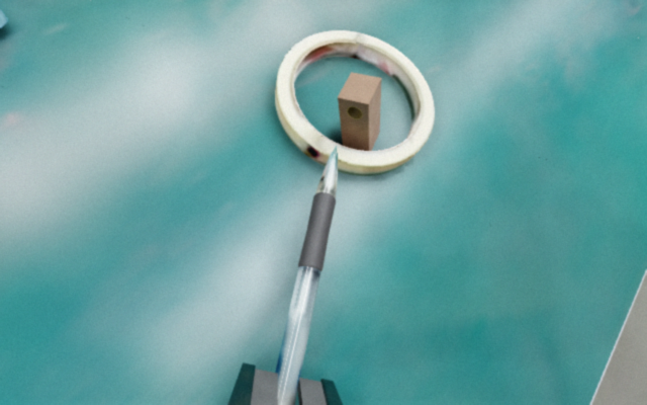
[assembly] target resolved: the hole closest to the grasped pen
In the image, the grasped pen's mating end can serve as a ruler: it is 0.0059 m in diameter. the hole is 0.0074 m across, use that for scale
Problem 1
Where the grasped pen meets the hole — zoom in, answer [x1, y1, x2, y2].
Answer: [270, 90, 410, 230]
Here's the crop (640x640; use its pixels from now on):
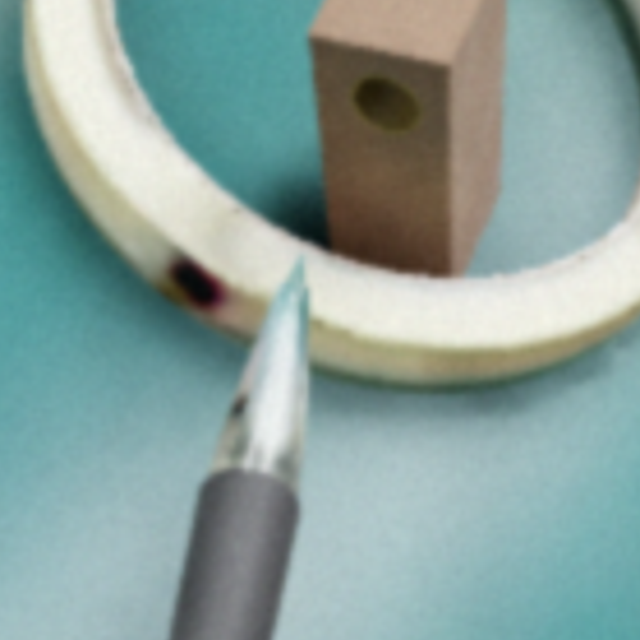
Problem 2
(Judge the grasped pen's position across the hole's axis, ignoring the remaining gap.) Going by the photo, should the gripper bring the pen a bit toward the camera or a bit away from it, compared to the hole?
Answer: A bit away from the camera, 2.5 mm.
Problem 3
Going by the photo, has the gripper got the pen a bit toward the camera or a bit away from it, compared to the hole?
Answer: A bit toward the camera, 2.5 mm.
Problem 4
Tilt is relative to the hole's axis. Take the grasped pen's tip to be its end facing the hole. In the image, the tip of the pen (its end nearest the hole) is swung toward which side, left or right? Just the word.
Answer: left
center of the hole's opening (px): (386, 104)
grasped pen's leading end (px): (301, 256)
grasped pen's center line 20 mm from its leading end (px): (263, 433)
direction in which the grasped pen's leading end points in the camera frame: [0.19, -0.89, 0.42]
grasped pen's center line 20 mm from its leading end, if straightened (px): (218, 417)
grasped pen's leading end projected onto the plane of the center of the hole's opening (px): (387, 87)
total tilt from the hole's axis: 12.8°
